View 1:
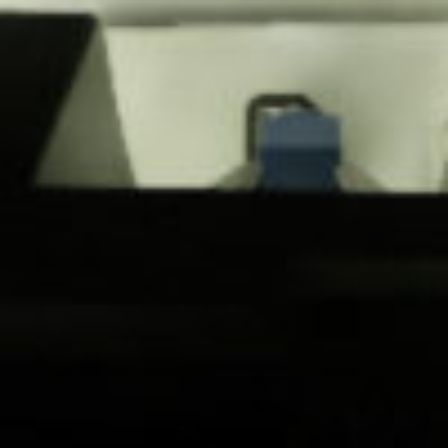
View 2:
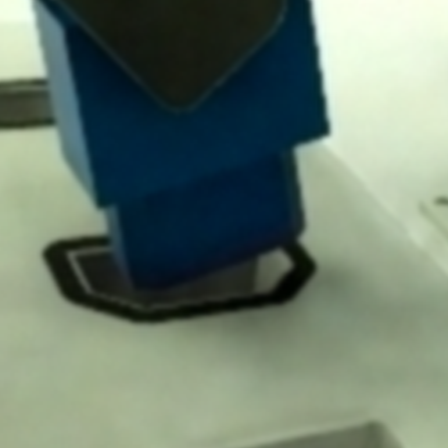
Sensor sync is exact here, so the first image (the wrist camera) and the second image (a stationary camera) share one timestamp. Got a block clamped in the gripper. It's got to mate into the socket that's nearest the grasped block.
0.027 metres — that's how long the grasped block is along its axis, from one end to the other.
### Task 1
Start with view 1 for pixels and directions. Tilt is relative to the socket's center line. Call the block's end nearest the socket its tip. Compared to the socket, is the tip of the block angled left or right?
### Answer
Right.
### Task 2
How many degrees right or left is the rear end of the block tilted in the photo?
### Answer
6° left.
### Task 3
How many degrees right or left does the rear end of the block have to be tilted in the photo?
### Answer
6° right.
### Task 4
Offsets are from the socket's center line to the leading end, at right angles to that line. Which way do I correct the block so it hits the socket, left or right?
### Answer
left
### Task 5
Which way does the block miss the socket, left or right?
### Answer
right
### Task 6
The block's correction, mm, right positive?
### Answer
-1.8 mm
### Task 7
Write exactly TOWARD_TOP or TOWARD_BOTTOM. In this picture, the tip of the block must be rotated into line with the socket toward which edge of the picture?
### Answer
TOWARD_BOTTOM
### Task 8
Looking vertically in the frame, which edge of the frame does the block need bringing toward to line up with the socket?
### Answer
The bottom edge
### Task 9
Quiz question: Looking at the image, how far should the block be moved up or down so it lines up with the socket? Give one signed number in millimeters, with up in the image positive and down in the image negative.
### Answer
-1.6 mm
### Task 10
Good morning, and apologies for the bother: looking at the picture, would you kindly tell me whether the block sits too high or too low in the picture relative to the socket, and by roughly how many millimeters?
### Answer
Too high, by 1.6 mm
